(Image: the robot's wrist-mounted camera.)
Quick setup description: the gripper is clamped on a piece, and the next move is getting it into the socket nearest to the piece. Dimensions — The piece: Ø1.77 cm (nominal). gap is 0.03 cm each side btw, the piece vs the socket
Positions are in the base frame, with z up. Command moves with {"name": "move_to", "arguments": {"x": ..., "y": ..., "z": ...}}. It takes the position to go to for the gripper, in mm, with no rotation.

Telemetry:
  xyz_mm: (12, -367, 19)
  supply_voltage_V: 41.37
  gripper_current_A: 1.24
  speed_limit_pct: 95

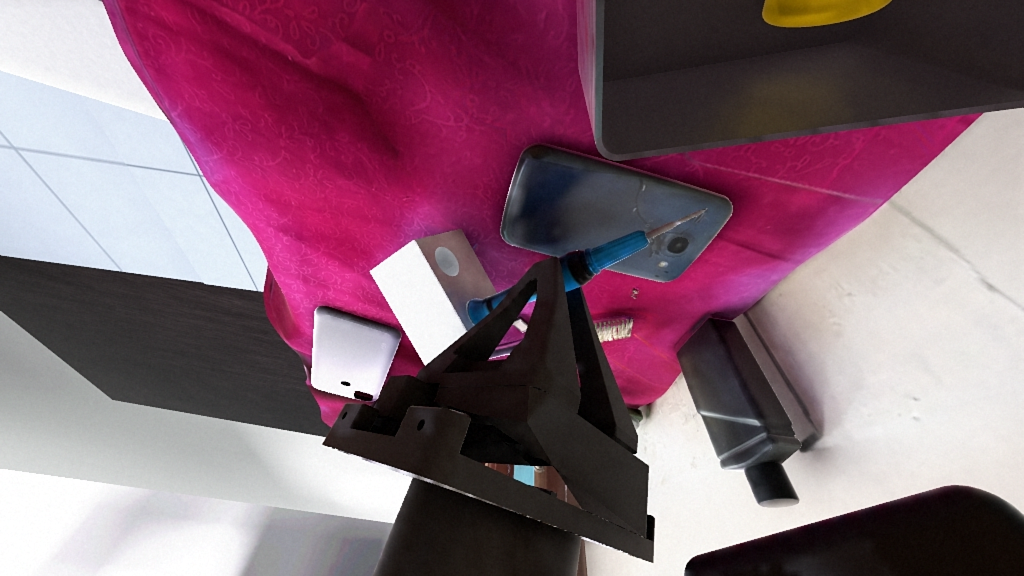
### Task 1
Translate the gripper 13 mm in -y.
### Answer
{"name": "move_to", "arguments": {"x": 12, "y": -380, "z": 19}}
